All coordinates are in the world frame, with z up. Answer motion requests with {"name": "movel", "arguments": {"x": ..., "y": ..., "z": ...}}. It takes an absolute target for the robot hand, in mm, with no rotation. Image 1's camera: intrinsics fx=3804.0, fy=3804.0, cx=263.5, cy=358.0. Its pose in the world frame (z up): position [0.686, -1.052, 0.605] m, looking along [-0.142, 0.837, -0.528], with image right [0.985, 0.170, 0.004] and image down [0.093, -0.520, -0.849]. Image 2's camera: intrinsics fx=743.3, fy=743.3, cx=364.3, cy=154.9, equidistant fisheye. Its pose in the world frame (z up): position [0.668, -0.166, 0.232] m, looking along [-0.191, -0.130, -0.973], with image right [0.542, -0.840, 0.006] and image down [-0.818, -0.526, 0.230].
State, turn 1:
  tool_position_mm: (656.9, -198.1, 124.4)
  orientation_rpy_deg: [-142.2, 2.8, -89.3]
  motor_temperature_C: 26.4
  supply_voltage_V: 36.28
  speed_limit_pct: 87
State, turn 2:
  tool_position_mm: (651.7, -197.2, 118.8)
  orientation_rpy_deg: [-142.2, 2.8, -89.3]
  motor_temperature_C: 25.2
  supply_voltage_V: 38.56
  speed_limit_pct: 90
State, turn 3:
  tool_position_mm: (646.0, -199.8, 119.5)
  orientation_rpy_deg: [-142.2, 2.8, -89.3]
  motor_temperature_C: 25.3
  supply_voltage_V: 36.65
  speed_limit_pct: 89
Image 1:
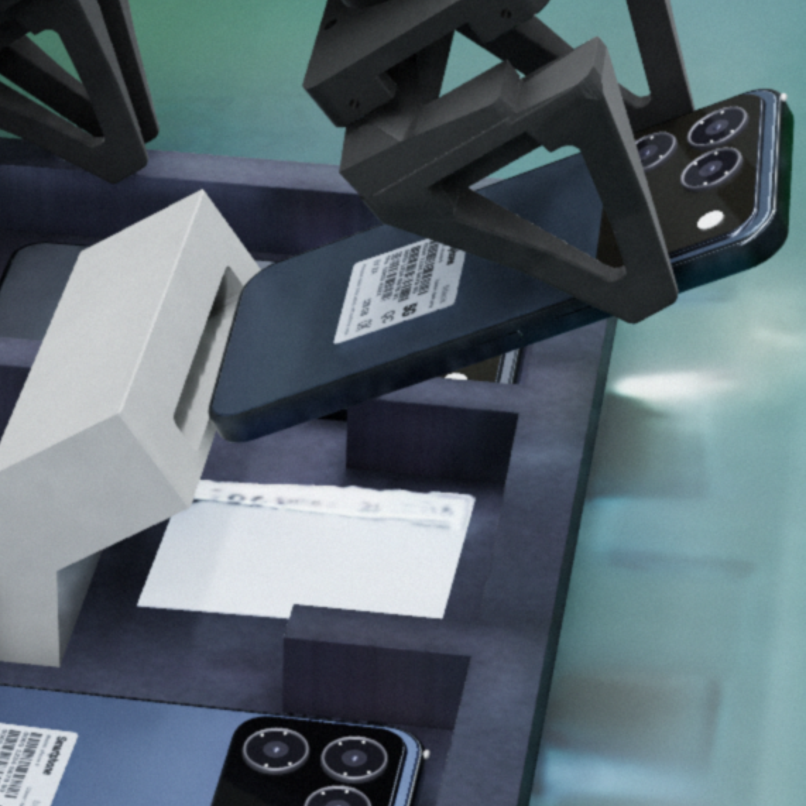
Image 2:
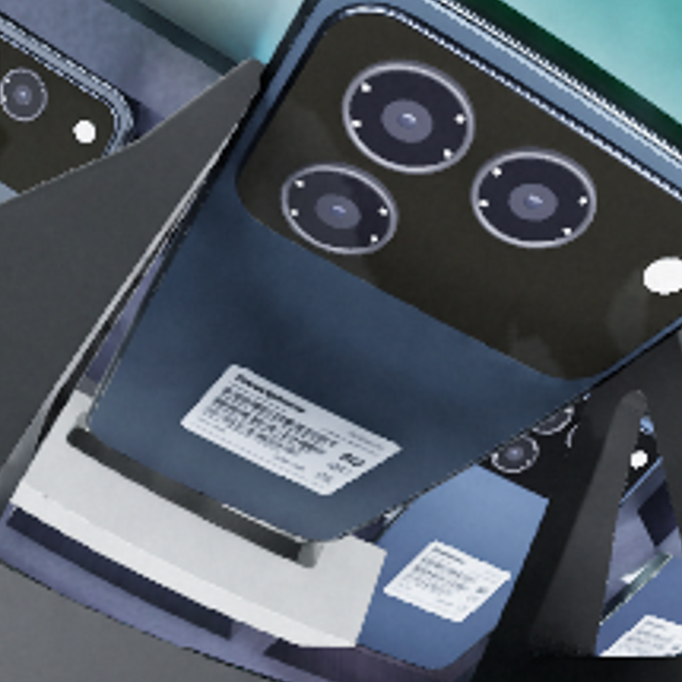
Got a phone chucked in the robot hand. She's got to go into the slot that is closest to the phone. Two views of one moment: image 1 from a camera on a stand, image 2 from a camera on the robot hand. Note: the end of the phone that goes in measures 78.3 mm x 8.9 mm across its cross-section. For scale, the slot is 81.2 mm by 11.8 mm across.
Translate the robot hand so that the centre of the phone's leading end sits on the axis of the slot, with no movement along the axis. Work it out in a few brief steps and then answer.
Now at (646.0, -199.8, 119.5)
Move by (-1.9, 1.1, 2.8)
x: 646.0 - 1.9 = 644.1
y: -199.8 + 1.1 = -198.7
z: 119.5 + 2.8 = 122.3
=> {"name": "movel", "arguments": {"x": 644.1, "y": -198.7, "z": 122.3}}
